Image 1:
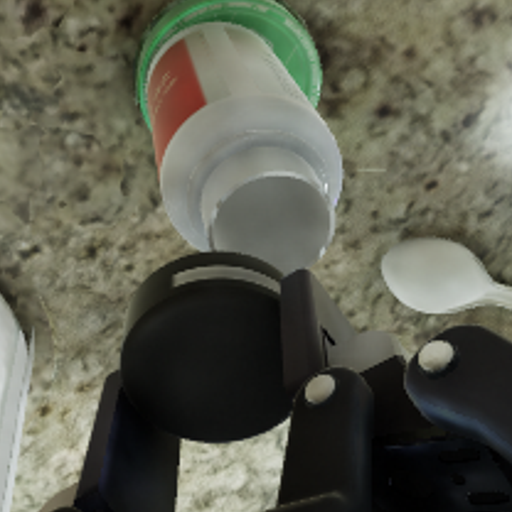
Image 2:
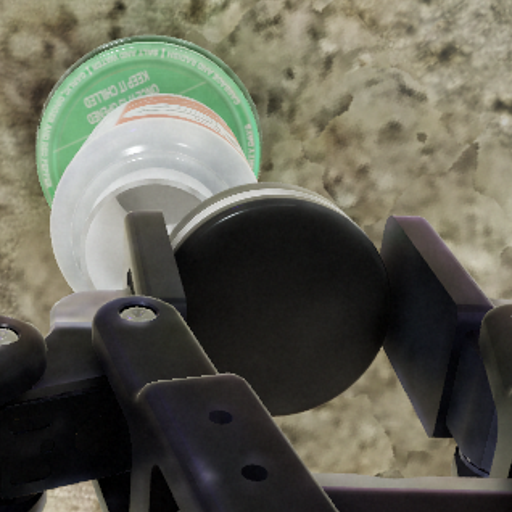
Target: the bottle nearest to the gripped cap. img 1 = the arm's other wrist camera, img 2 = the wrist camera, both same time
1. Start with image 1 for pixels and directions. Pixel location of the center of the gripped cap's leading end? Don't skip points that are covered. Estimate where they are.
[215, 326]

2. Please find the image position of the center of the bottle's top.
[272, 228]

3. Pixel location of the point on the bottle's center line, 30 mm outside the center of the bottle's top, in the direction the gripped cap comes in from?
[303, 306]

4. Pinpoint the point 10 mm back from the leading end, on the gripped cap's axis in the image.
[217, 358]

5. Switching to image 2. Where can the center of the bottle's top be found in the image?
[154, 253]

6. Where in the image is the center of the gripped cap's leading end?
[260, 286]

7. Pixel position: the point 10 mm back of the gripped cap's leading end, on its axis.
[270, 305]

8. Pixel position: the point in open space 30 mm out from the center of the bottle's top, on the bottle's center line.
[152, 294]

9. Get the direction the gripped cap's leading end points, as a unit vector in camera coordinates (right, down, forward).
[0.03, -0.29, 0.96]

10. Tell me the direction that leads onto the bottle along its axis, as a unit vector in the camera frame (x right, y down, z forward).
[0.11, -0.24, 0.97]

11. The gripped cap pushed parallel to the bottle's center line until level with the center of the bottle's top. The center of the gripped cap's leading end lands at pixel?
[251, 258]

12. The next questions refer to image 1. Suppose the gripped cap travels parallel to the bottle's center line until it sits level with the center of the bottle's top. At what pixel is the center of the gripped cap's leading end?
[204, 271]

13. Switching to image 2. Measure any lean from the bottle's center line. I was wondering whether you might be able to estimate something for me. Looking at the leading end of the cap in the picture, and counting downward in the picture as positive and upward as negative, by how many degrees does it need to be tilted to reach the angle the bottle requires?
+3.1°

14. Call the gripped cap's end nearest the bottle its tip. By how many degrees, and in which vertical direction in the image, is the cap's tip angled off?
3.1° up

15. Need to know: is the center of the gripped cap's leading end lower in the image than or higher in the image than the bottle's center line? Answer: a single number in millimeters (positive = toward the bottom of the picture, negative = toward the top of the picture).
0.6

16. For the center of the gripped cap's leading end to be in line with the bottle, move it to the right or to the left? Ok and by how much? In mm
19.9 mm left

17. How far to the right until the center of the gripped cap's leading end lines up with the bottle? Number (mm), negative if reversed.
-19.9

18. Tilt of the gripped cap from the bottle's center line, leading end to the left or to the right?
Left

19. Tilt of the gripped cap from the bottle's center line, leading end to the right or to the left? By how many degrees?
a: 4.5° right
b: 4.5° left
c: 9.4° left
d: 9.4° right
b
